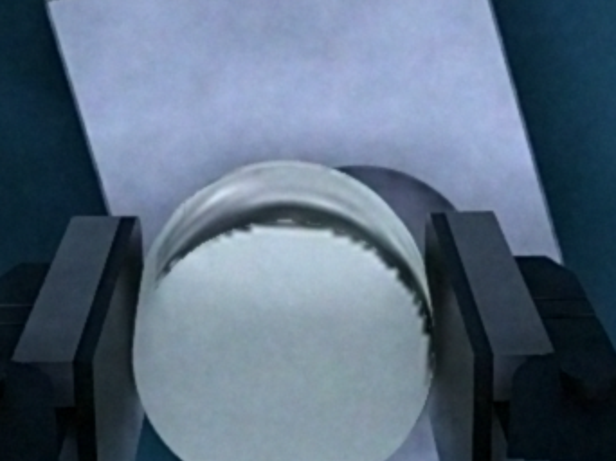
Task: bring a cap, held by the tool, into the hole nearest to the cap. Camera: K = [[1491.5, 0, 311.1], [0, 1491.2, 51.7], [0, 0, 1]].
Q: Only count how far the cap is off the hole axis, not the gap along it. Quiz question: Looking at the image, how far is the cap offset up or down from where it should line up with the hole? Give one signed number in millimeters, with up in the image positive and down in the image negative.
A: +7.6 mm
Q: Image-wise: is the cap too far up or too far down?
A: Too far up
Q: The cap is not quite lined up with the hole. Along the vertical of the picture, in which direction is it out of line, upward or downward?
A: Upward
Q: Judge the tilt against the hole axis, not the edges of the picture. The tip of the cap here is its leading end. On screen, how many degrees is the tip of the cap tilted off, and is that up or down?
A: 9°, up
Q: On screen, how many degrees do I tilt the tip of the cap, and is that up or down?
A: 9°, down
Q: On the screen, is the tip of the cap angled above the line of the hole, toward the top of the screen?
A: Yes
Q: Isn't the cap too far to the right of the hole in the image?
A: No
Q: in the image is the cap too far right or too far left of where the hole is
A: too far left
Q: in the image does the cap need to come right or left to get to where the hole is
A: right
